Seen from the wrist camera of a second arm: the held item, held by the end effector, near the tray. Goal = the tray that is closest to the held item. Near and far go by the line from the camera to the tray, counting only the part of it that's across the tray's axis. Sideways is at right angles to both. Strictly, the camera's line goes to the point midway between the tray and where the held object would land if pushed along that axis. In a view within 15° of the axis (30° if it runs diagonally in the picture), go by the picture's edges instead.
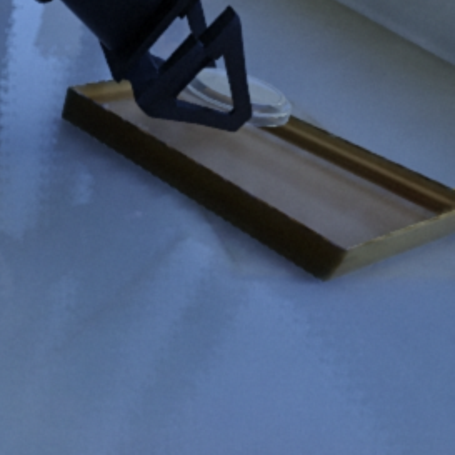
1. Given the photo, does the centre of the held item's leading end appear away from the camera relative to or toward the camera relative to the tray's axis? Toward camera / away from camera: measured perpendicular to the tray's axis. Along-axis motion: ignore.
away
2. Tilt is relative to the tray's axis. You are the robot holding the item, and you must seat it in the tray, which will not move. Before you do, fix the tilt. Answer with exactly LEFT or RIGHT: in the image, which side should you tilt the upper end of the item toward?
LEFT
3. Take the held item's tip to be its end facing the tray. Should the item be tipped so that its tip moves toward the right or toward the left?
Its tip should move toward the right.
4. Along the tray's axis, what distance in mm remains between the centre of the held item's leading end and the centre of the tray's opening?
13 mm
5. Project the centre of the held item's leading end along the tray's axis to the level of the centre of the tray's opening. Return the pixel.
x=223, y=120
